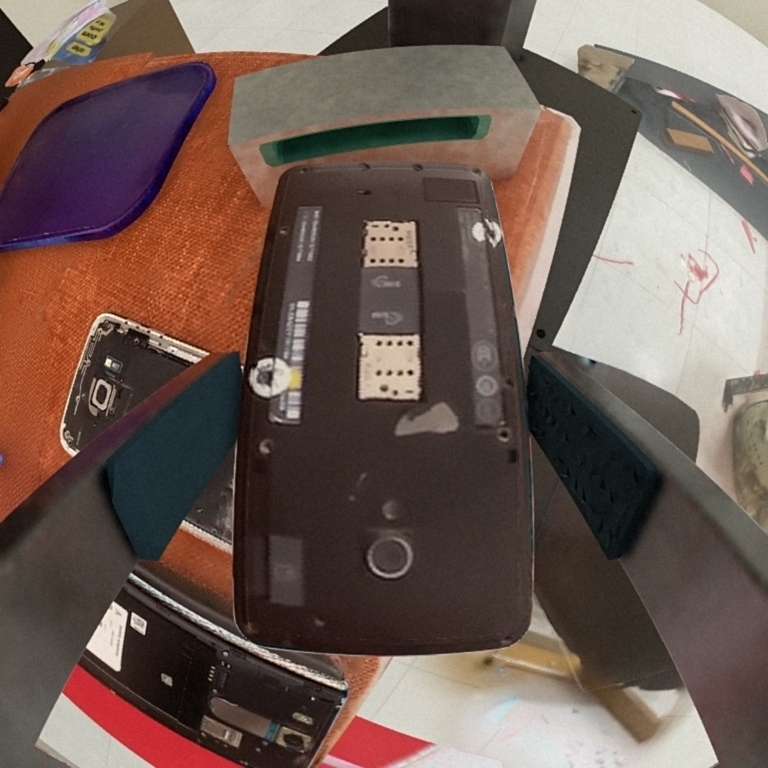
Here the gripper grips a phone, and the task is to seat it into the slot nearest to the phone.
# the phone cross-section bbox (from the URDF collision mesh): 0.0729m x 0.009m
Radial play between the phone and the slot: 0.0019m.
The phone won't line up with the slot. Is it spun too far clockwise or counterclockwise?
It's spun 2° too far clockwise.
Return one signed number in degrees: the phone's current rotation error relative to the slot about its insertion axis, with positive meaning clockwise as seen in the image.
2
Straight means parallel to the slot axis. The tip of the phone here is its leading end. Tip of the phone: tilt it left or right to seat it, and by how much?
Left by 8°
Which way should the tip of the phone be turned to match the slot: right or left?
Left
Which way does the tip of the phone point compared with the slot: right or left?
Right
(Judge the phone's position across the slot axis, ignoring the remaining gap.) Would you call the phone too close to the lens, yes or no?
No
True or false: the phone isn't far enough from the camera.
False
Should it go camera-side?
Yes.
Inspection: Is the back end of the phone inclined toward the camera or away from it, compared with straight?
The back end is inclined 10° toward the camera.
